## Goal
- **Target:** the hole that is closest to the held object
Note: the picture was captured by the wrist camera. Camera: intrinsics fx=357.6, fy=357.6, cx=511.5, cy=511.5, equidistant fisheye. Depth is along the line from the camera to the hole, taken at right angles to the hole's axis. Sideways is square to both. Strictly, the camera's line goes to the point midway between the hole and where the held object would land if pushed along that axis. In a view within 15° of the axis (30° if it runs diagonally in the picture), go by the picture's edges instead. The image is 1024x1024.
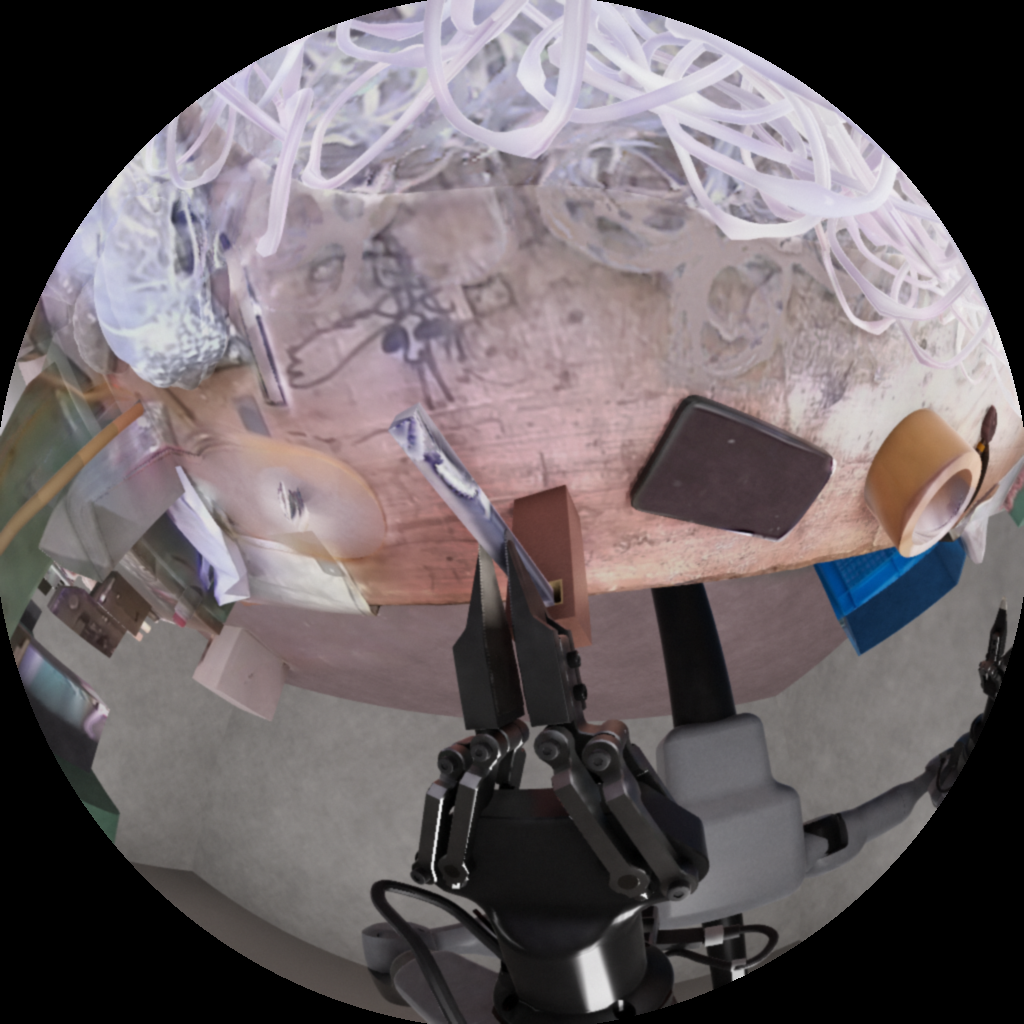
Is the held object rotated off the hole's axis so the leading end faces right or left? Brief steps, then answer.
Leading end at [545, 599]
50 mm back along its center line: [486, 525]
If it were straight, that would be at [492, 519]
The difference has a component of 8.0 px left
At about 3.09 px/mm, that's 8.0 / 3.09 = 2.6 mm
Its tail end leans asin(2.6 / 50) = 3° that way, so its leading end points right
So: Right

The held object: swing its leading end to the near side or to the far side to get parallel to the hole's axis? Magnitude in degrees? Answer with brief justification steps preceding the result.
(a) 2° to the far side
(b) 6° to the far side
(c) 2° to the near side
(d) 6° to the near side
Leading end at [545, 599]
50 mm back along its center line: [486, 525]
If it were straight, that would be at [492, 519]
The difference has a component of 2.6 px to the near side
At about 1.84 px/mm, that's 2.6 / 1.84 = 1.4 mm
Its tail end leans asin(1.4 / 50) = 2° that way, so its leading end points to the far side
So: c

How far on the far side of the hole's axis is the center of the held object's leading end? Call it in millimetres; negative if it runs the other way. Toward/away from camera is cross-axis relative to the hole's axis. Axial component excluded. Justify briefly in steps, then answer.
Leading end at [545, 599], hole at [548, 593]
Gap along the axis ≈ 4.4 mm
Pushed straight in, it lands at [548, 604]
Its miss has a component of 9.2 px to the near side
Scale that way ≈ 1.8 px/mm
Offset = 9.2 / 1.8 = 5.1 mm
So: -5.1

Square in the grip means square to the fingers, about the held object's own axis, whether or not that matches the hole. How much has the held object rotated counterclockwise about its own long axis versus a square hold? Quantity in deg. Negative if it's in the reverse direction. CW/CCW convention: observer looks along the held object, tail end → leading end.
1

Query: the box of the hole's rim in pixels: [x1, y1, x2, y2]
[536, 580, 560, 607]

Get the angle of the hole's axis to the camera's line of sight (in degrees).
39°

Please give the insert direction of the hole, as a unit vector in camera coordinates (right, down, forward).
[0.41, 0.69, 0.60]

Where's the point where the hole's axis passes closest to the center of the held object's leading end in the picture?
[545, 588]
